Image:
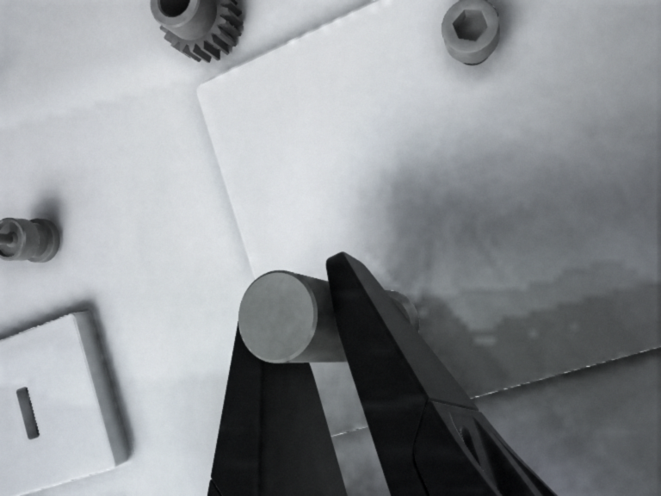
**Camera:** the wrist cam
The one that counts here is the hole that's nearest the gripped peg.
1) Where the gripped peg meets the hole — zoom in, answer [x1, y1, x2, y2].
[190, 190, 450, 450]
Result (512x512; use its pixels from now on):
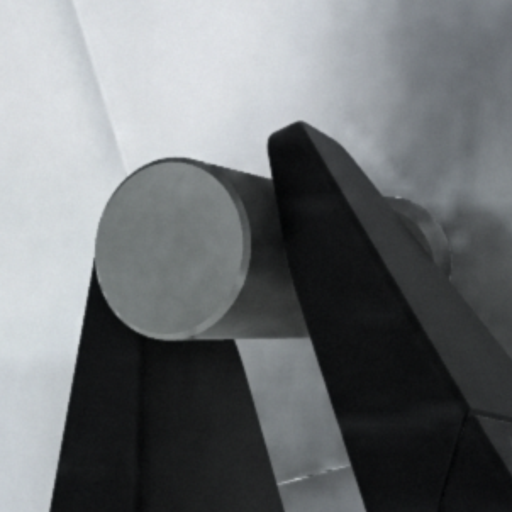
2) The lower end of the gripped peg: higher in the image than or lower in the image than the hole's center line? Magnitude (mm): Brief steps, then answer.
Leading end at (374, 271), hole at (387, 261)
Gap along the axis ≈ 7.2 mm
Pushed straight in, it lands at (386, 265)
Its miss has a component of 4.6 px toward the bottom of the picture
Scale that way ≈ 7.66 px/mm
Offset = 4.6 / 7.66 = 0.6 mm
Final answer: 0.6 mm lower
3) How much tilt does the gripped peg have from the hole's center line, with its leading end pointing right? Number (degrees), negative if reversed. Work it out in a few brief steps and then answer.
Leading end at (374, 271)
30 mm back along its center line: (266, 258)
If it were straight, that would be at (313, 303)
The difference has a component of 48.5 px left
At about 9.45 px/mm, that's 48.5 / 9.45 = 5.1 mm
Its rear end leans asin(5.1 / 30) = 10° that way, so its leading end points right
Final answer: 10
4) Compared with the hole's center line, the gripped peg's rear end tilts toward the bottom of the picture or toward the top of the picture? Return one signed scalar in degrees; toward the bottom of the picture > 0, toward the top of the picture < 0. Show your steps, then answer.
Leading end at (374, 271)
30 mm back along its center line: (266, 258)
If it were straight, that would be at (313, 303)
The difference has a component of 42.2 px toward the top of the picture
At about 9.86 px/mm, that's 42.2 / 9.86 = 4.3 mm
Its rear end leans asin(4.3 / 30) = 8° that way, so its leading end points toward the bottom of the picture
Final answer: -8
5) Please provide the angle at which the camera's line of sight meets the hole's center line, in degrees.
13
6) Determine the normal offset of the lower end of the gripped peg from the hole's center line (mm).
0.6
